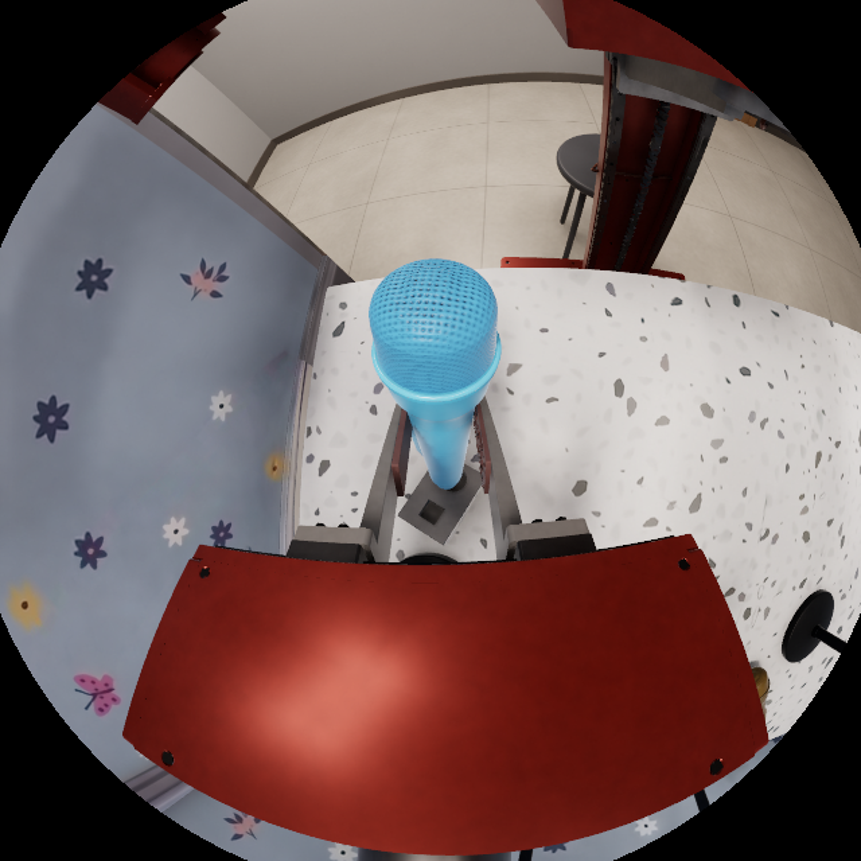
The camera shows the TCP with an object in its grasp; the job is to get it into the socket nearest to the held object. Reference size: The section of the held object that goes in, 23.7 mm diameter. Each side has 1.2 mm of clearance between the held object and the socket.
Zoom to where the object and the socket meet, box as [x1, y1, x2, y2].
[390, 400, 530, 540]
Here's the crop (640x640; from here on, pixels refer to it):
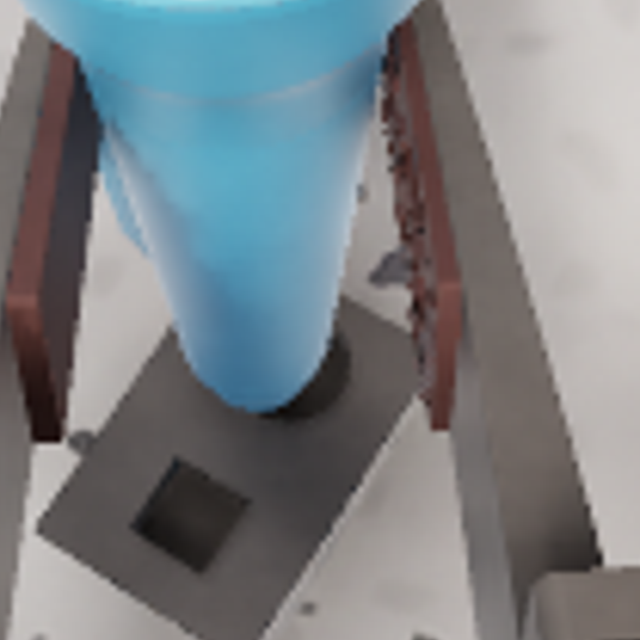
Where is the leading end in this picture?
x=257, y=359
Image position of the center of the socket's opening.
x=289, y=361
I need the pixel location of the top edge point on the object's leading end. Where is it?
x=256, y=308
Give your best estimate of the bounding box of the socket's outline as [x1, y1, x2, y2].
[228, 303, 350, 421]
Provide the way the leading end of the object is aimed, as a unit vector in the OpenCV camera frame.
[0.07, 0.40, 0.92]
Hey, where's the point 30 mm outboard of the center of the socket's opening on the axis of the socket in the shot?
x=286, y=324
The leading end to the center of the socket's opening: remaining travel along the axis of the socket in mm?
Hard to tell when looking along the axis: roughly 0 to 17 mm. A look from the side would help.
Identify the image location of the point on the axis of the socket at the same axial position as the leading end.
x=289, y=357
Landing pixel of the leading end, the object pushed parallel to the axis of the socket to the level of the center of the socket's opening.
x=258, y=364
